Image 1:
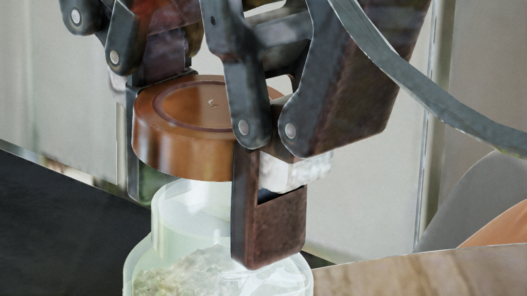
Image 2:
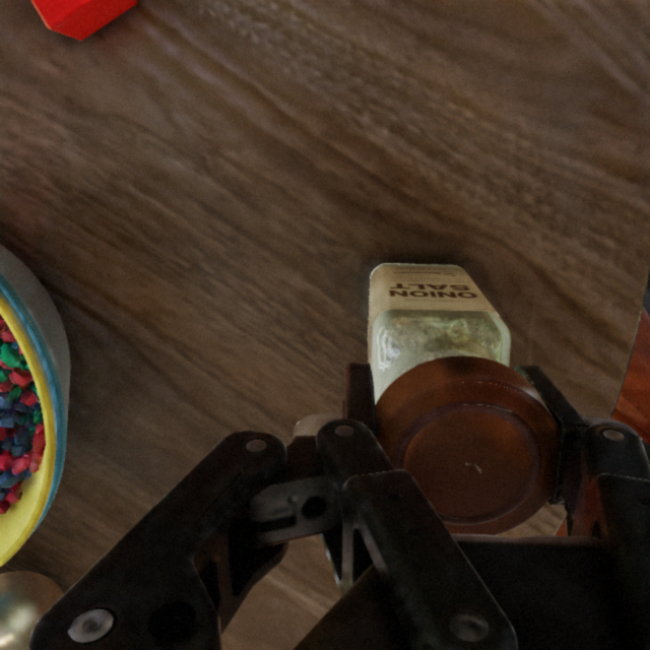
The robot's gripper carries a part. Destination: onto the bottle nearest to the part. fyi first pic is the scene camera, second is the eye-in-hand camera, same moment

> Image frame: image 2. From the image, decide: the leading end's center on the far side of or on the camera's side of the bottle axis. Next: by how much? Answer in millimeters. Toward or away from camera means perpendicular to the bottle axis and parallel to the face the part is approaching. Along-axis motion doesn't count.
3.7 mm to the camera's side
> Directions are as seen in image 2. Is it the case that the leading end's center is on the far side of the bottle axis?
no
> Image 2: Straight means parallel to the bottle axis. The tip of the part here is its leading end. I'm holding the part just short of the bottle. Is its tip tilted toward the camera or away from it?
Toward the camera.
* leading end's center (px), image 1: (212, 146)
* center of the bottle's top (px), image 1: (219, 205)
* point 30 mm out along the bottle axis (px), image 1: (221, 110)
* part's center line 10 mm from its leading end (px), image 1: (214, 112)
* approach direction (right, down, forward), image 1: [-0.03, 0.88, 0.48]
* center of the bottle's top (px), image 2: (448, 412)
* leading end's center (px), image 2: (457, 436)
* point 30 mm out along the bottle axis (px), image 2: (466, 470)
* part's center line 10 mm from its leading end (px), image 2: (464, 460)
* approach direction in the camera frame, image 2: [0.06, -0.31, 0.95]
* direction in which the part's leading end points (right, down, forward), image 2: [0.03, -0.37, 0.93]
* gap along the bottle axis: 20.6 mm
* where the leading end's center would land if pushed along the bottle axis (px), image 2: (445, 400)
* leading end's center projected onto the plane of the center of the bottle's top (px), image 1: (211, 210)
